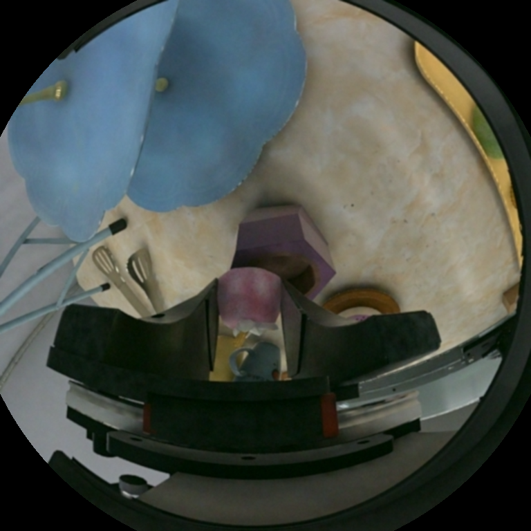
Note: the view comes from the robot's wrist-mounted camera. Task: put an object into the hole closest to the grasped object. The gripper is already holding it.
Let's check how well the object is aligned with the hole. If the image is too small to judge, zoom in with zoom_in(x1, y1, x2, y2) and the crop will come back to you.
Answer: zoom_in(150, 210, 350, 410)
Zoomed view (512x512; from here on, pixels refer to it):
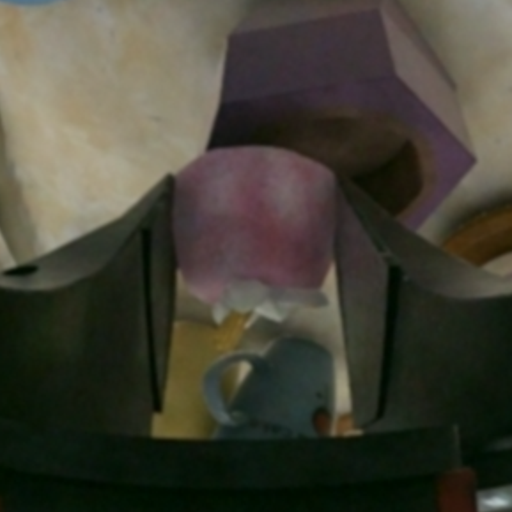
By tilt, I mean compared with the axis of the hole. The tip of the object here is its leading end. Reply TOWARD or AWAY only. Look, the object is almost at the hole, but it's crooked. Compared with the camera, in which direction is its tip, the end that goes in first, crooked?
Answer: TOWARD
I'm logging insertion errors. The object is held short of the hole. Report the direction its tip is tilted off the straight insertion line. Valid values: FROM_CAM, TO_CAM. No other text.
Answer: TO_CAM
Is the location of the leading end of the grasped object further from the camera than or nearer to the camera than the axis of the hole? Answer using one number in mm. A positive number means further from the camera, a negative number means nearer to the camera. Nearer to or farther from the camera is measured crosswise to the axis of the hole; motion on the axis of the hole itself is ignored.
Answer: -1
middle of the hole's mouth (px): (330, 185)
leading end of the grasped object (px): (255, 194)
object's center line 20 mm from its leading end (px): (254, 253)
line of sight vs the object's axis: 59°
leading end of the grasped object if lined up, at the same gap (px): (331, 195)
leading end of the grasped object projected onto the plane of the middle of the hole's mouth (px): (255, 184)
